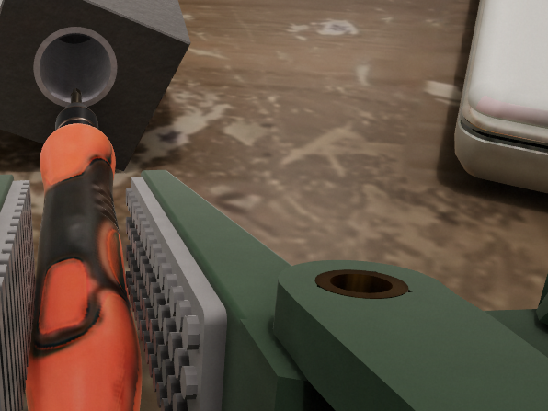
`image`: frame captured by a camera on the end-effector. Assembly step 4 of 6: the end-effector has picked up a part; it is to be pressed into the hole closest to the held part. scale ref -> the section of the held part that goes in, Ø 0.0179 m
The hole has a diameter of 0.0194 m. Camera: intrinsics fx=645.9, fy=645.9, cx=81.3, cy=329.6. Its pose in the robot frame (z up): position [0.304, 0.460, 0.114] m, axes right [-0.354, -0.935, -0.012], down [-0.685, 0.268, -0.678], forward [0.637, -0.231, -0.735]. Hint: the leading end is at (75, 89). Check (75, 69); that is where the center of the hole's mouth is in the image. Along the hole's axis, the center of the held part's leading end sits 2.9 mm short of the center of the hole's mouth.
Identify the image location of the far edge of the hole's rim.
(76, 102)
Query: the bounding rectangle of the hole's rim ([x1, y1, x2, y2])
[39, 33, 110, 102]
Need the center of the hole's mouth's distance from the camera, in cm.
18.9 cm
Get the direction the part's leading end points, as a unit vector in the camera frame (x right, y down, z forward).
[-0.02, -0.75, 0.66]
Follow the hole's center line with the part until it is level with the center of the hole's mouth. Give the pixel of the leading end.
(75, 84)
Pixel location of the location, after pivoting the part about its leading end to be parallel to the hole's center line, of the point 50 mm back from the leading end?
(78, 198)
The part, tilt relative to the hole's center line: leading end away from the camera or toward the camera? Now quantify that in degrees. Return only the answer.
toward, 1°
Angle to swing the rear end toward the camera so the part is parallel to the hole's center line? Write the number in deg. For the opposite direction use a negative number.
+1
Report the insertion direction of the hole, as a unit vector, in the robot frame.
[0.94, -0.34, 0.00]
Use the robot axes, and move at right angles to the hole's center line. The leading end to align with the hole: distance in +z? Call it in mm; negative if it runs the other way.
+4.2
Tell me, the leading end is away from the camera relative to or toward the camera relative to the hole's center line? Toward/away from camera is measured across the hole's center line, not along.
away
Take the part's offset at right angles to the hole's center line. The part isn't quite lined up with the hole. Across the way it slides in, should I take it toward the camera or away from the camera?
toward
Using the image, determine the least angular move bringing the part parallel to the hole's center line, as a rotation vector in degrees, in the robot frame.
[0, 1, 0]
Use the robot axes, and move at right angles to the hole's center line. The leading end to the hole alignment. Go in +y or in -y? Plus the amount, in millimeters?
0.0 mm
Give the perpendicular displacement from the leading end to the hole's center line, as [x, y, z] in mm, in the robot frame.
[0.0, 0.0, 4.2]
